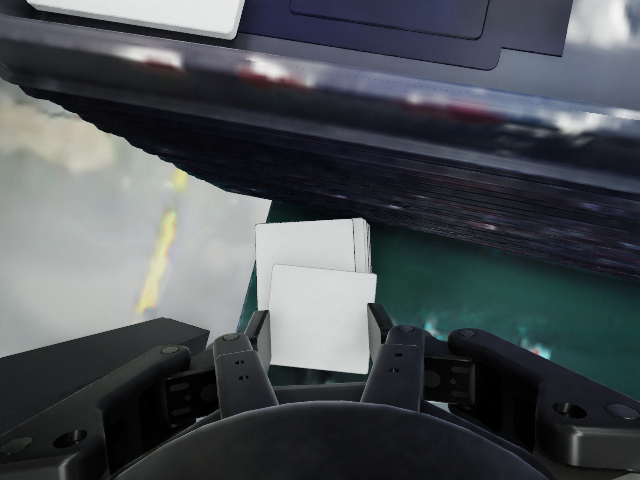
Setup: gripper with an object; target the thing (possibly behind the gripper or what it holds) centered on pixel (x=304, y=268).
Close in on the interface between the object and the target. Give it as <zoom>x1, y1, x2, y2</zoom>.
<zoom>170, 170, 470, 470</zoom>
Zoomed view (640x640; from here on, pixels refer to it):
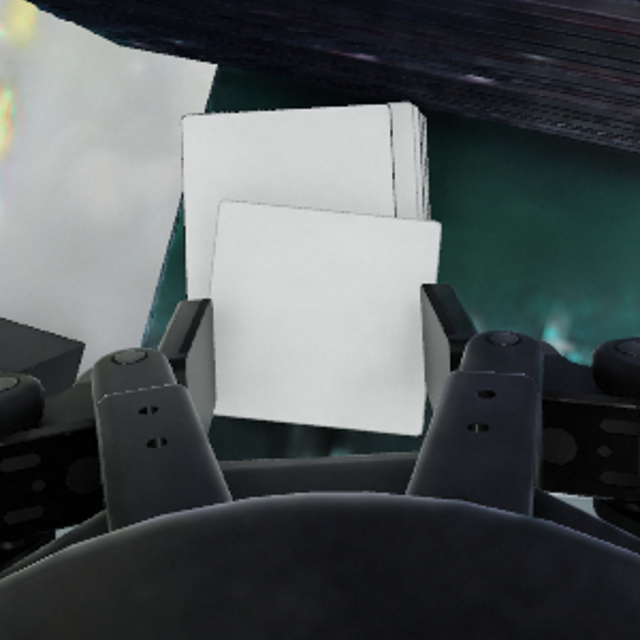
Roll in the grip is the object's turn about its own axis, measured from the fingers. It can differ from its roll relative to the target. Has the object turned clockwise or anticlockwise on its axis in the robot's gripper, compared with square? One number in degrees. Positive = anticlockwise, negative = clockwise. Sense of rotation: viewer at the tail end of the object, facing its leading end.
-9
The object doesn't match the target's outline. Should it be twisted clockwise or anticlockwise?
anticlockwise
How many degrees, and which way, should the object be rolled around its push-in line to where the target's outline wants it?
8° counterclockwise.
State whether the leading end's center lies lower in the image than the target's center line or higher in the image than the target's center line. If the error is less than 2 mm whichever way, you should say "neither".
Lower
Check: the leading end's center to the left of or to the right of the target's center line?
Right
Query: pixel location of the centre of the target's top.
[287, 209]
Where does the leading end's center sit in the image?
[319, 315]
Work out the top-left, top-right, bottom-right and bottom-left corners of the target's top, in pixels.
[179, 113], [391, 101], [402, 310], [185, 316]
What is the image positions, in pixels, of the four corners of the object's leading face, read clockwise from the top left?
[220, 198], [441, 221], [421, 434], [197, 410]
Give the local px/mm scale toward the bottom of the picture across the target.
4.5
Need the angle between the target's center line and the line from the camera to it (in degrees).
10
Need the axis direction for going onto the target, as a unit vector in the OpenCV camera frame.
[0.13, 0.06, 0.99]
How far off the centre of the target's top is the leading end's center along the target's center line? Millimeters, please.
Can't tell exactly when looking along the axis: probably 0 to 9 mm. A look from the side would settle it.
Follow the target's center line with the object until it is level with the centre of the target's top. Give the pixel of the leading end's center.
[322, 312]
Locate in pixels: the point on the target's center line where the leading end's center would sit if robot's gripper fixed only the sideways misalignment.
[284, 209]
